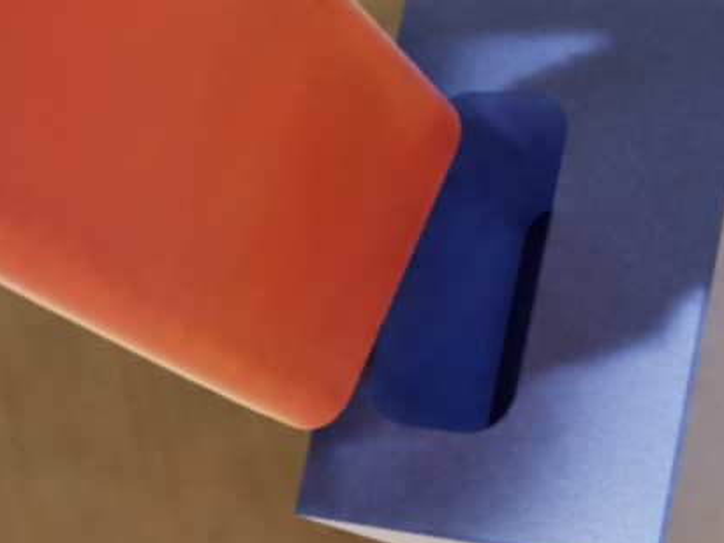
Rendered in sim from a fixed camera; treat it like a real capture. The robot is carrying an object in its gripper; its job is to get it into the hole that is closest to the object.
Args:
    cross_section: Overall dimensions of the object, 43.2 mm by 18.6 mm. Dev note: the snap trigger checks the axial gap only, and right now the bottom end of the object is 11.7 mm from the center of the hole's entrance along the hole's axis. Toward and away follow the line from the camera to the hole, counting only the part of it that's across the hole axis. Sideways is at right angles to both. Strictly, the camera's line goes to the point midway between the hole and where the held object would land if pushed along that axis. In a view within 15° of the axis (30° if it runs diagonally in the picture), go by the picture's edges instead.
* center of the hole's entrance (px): (467, 257)
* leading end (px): (345, 255)
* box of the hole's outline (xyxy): [371, 90, 565, 433]
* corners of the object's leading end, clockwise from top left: (356, 79), (477, 109), (333, 443), (219, 395)
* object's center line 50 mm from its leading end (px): (34, 24)
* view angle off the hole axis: 33°
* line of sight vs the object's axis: 39°
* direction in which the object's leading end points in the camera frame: [0.39, 0.19, 0.90]
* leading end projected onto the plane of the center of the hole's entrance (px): (390, 288)
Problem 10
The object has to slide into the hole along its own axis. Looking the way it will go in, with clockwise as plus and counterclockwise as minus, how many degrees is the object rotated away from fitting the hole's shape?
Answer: +13°
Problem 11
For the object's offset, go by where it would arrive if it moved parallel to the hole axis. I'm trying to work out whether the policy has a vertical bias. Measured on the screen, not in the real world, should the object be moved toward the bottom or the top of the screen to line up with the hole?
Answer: Top
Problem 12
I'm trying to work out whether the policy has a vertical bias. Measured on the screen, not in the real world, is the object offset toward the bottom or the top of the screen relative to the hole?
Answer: Bottom
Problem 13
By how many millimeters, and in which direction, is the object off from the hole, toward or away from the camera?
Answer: 6.4 mm away from the camera
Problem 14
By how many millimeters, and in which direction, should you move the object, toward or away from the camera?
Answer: 6.4 mm toward the camera
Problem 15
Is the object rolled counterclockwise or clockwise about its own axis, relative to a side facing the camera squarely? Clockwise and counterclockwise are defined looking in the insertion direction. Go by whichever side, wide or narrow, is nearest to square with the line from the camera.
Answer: counterclockwise
